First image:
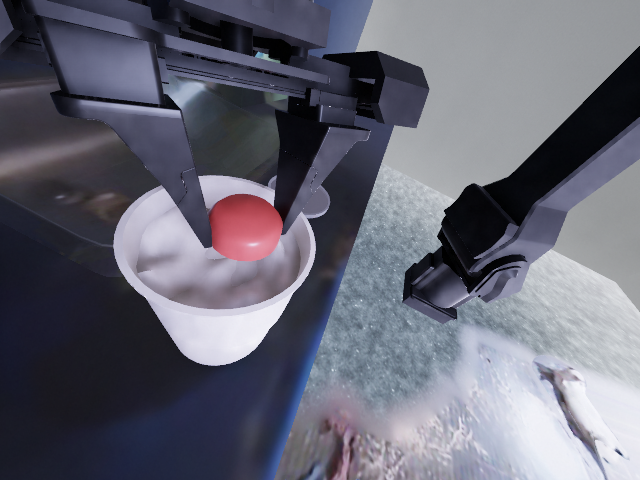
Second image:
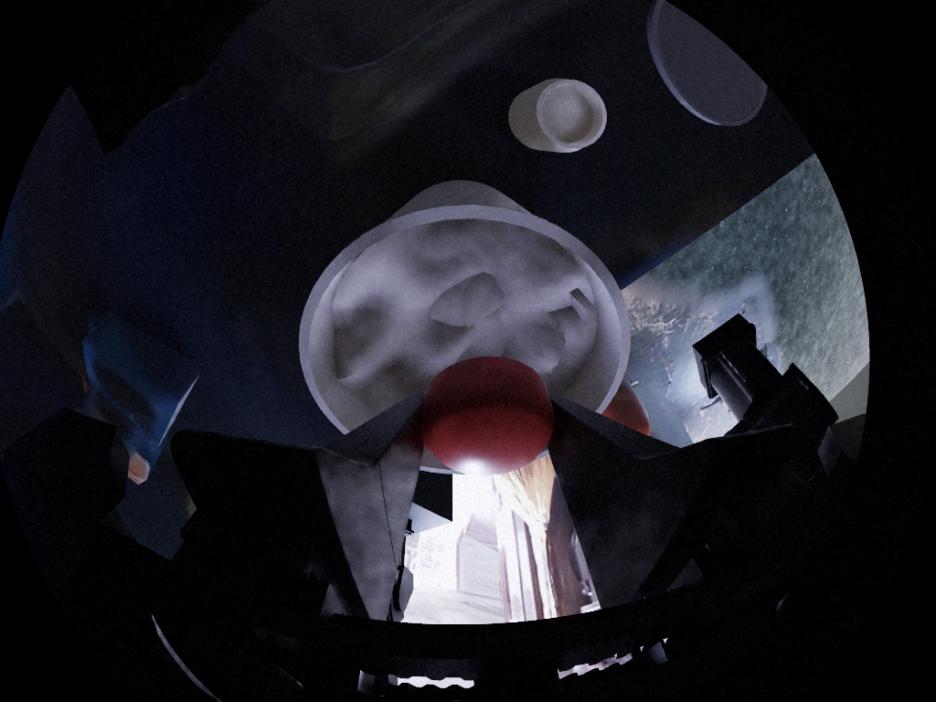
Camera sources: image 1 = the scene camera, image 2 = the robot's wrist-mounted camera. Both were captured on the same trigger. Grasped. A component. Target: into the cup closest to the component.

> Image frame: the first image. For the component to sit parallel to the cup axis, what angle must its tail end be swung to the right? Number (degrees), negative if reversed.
0
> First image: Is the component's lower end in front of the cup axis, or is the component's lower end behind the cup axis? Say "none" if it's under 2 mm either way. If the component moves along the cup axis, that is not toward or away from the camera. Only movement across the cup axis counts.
in front
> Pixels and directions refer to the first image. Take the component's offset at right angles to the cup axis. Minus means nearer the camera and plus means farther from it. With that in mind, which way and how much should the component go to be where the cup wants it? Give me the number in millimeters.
+4.8 mm
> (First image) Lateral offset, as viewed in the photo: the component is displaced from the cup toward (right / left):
Right
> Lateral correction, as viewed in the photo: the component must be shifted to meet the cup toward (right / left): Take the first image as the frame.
Left
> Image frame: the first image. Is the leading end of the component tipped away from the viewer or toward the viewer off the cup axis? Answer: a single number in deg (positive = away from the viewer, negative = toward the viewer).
1
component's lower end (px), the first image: (245, 233)
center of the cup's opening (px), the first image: (230, 229)
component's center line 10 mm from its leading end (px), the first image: (246, 222)
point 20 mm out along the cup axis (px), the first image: (232, 206)
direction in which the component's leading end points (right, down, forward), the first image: [-0.32, 0.63, 0.71]
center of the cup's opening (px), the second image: (466, 381)
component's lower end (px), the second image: (486, 405)
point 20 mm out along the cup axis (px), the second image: (469, 429)
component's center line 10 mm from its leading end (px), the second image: (488, 428)
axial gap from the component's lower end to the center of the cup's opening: 3.6 mm
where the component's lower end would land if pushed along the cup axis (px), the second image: (485, 397)
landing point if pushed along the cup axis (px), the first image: (244, 237)
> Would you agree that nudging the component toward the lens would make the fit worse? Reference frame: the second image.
No
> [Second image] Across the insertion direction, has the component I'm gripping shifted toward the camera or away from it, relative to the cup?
It has shifted away from the camera.
